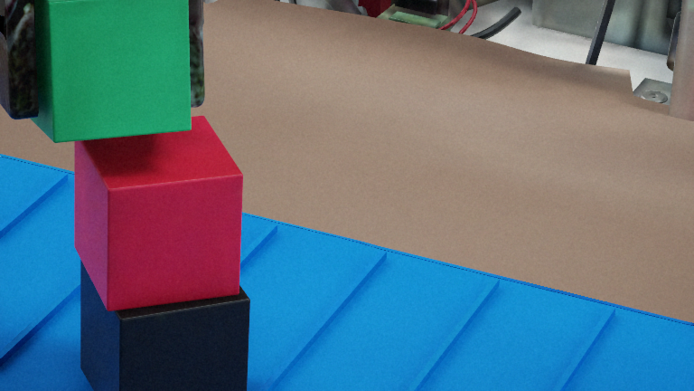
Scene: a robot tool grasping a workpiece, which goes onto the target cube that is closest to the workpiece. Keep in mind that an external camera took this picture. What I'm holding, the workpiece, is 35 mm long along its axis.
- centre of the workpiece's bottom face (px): [105, 121]
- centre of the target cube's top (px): [157, 150]
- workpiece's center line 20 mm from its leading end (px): [102, 43]
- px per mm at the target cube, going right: 3.9
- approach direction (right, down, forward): [-0.05, 0.89, 0.46]
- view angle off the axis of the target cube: 63°
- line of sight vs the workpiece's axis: 76°
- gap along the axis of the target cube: 8.8 mm
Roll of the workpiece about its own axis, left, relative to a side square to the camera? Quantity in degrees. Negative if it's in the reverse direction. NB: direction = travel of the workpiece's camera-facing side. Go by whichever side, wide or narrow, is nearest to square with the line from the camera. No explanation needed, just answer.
-14
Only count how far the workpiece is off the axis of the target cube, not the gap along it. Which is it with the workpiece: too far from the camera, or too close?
Too close to the camera, 1.2 mm.
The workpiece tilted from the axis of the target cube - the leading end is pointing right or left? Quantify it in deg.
2° right
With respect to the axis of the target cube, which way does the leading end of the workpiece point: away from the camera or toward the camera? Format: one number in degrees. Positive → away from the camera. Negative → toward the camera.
-12
